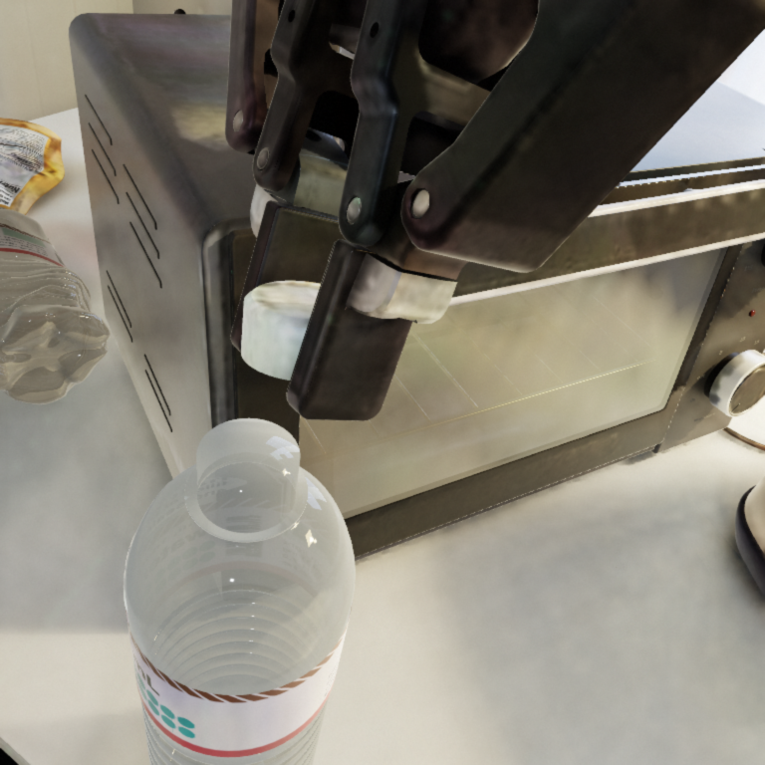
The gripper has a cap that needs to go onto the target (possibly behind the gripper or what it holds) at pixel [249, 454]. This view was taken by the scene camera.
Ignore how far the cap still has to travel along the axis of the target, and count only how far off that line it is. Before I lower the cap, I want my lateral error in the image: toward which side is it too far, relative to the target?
The right.

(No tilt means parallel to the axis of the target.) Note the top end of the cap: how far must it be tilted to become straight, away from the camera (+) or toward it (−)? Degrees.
-15°

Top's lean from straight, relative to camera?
15° away from the camera.

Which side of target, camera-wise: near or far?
Far.
